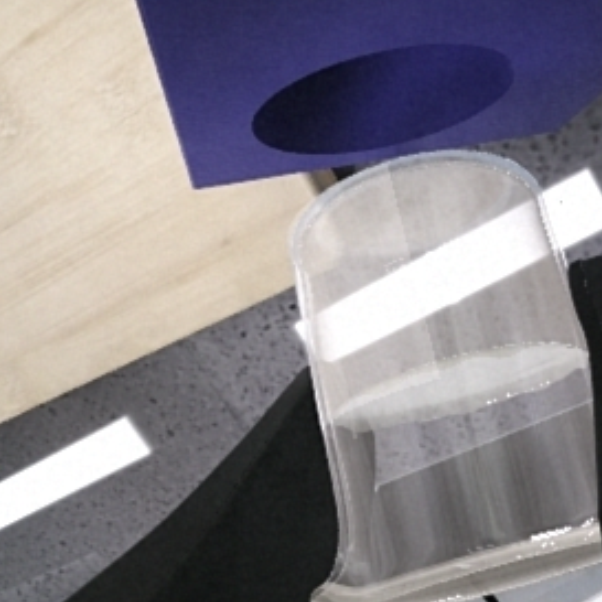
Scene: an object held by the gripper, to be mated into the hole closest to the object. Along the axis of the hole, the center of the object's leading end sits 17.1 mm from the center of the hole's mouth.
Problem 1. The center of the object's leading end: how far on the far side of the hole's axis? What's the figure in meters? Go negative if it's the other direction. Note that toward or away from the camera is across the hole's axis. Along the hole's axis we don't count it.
+0.0035

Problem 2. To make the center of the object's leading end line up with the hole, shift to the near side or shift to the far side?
near side

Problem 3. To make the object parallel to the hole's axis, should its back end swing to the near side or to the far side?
far side

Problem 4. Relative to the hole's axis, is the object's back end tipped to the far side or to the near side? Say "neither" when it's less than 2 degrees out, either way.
near side
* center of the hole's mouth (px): [386, 107]
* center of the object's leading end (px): [413, 206]
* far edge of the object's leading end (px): [423, 248]
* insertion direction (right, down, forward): [-0.24, -0.97, 0.09]
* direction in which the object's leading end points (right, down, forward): [-0.24, -0.91, 0.33]
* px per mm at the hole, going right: 5.9
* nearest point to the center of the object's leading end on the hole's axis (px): [410, 203]
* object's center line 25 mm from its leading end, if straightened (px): [447, 347]
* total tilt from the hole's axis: 13.8 degrees
